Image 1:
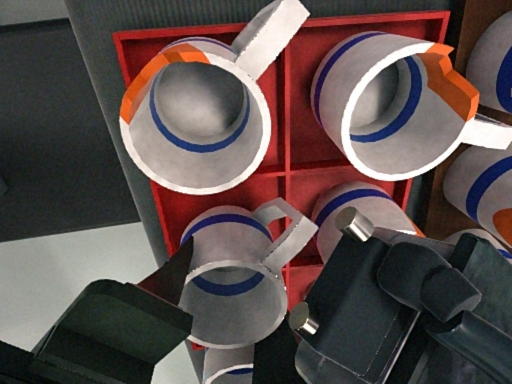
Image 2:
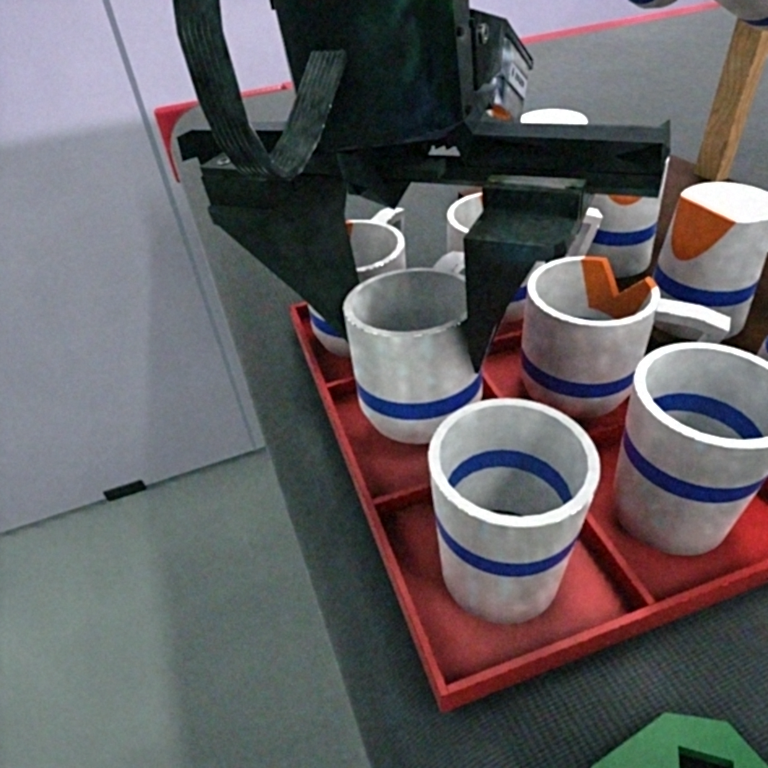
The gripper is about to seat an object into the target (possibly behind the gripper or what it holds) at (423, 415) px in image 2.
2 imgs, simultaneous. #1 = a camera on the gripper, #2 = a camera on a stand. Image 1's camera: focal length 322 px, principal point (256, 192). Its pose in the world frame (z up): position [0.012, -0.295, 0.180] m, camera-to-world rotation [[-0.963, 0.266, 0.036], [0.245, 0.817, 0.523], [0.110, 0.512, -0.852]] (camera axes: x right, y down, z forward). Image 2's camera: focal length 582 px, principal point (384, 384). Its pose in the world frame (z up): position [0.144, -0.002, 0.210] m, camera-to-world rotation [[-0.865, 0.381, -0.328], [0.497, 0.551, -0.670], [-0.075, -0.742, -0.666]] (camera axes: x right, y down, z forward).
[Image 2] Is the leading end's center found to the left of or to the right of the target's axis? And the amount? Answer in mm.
0.5 mm left
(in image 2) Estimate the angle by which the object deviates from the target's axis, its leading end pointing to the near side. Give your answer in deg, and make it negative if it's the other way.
5
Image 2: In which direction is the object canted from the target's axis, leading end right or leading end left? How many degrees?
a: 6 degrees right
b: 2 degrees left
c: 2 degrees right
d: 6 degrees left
c
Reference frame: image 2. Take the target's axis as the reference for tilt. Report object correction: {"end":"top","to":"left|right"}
{"end":"top","to":"right"}
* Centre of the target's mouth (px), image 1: (228, 232)
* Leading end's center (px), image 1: (227, 238)
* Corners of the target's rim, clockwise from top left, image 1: (156, 188), (285, 175), (285, 268), (179, 280)
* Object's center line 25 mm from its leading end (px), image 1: (228, 263)
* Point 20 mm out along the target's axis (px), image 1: (229, 253)
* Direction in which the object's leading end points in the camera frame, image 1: [-0.10, -0.43, 0.90]
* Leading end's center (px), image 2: (421, 408)
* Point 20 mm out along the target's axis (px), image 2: (421, 383)
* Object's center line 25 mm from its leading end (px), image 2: (417, 364)
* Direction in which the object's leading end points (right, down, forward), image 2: [0.11, 0.79, 0.60]
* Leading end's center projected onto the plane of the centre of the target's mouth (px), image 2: (421, 416)
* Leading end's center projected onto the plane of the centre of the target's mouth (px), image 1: (226, 233)
